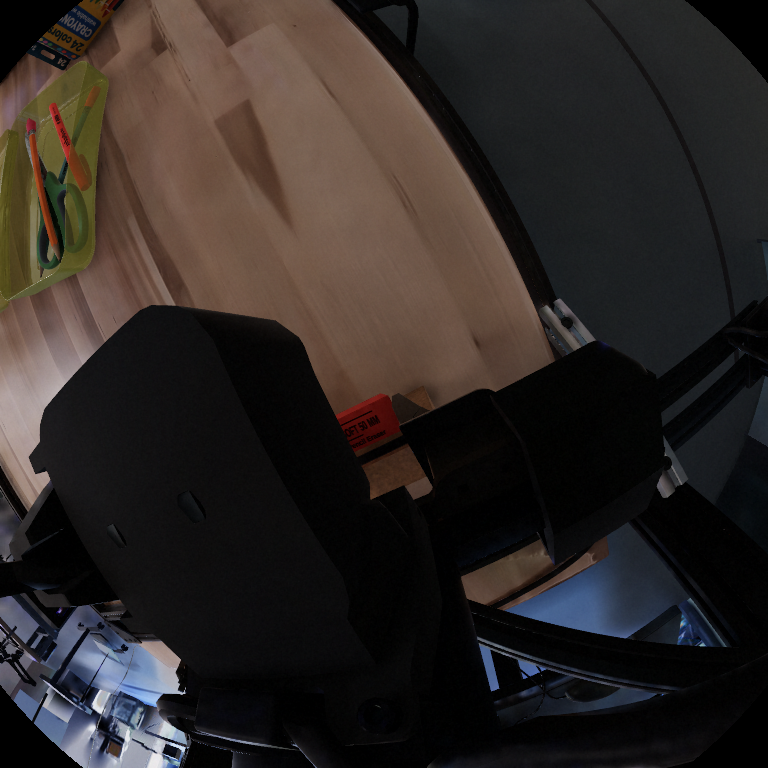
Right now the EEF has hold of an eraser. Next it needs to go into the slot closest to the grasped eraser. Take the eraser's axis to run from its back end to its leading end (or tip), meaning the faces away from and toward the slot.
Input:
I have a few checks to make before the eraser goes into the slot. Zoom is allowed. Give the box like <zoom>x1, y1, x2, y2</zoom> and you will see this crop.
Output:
<zoom>290, 380, 430, 520</zoom>
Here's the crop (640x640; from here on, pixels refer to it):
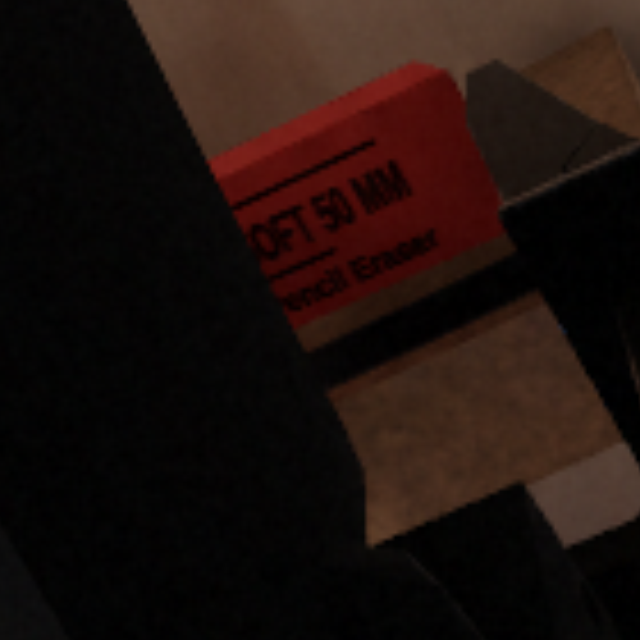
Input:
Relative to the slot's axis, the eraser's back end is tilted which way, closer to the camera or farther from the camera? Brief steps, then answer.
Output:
Leading end at (351, 288)
20 mm back along its center line: (263, 146)
If it were straight, that would be at (260, 141)
The difference has a component of 4.4 px closer to the camera
At about 2.43 px/mm, that's 4.4 / 2.43 = 1.8 mm
Its back end leans asin(1.8 / 20) = 5° that way, so its leading end points farther from the camera
=> closer
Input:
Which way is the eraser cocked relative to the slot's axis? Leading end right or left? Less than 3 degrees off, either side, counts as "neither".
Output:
neither
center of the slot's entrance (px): (381, 340)
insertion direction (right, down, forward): [0.48, 0.84, 0.25]
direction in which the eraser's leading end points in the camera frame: [0.45, 0.83, 0.33]
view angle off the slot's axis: 66 degrees
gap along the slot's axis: 7.4 mm
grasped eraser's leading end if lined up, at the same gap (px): (349, 289)
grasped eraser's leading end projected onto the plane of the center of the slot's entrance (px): (383, 339)
